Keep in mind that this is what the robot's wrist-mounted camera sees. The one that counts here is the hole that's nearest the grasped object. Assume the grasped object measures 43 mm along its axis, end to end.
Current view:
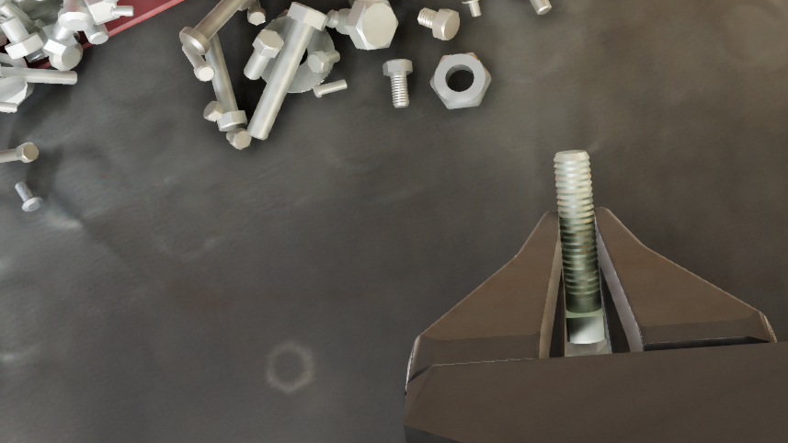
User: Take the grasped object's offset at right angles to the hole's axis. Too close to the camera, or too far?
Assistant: Too close.
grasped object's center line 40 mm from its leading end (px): x=572, y=165
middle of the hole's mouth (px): x=578, y=338
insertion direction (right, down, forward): [0.08, 0.97, 0.21]
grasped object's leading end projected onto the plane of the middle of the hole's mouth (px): x=587, y=344
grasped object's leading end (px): x=586, y=333
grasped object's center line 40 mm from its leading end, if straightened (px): x=574, y=170

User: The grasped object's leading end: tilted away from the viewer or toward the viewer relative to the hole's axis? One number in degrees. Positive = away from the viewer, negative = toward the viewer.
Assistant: -8.0

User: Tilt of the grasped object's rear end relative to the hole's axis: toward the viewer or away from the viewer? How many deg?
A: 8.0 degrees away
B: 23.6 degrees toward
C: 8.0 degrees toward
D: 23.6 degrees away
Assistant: A
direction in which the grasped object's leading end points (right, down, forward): [0.09, 0.99, 0.07]
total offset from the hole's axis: 4 mm
